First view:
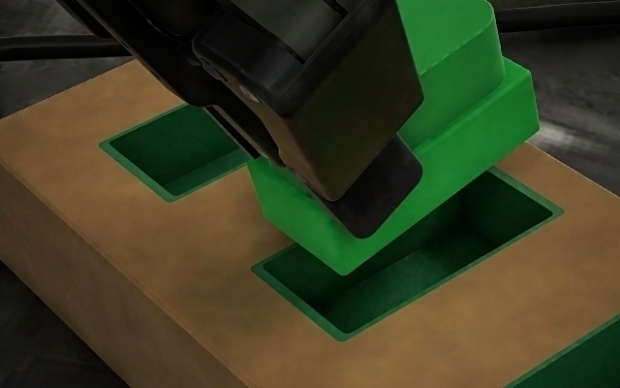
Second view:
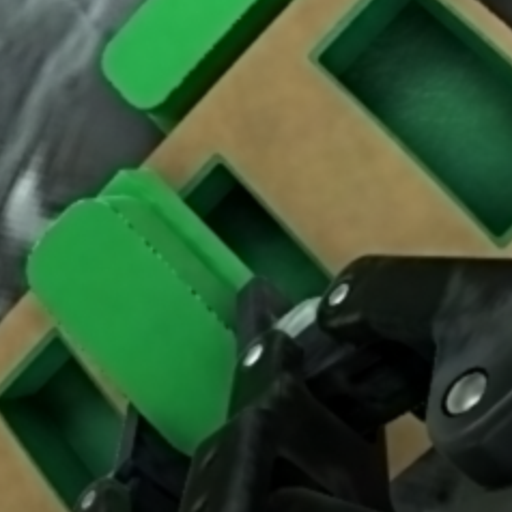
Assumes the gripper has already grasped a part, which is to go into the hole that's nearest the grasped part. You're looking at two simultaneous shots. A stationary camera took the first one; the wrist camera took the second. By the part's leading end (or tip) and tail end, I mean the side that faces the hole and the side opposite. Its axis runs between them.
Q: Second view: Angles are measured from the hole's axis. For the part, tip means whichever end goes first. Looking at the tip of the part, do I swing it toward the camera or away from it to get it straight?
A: Toward
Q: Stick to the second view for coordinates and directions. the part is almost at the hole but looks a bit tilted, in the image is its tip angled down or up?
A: its tip is angled up.
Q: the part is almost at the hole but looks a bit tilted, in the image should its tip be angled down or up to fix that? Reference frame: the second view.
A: its tip should be angled down.
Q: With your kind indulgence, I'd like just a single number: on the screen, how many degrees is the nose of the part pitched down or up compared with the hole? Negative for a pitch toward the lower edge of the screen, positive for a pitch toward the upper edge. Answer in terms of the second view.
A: +9°
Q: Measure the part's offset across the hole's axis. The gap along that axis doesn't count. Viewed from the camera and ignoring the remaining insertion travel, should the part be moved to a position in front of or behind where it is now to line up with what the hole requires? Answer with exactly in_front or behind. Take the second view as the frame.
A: in_front
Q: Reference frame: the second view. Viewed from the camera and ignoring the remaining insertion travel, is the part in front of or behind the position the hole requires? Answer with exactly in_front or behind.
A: behind
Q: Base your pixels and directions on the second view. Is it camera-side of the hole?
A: No.
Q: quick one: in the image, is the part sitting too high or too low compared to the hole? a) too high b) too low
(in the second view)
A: b
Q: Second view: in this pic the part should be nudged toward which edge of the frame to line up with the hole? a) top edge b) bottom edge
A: a
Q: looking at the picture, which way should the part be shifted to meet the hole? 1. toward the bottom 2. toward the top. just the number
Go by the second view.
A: 2
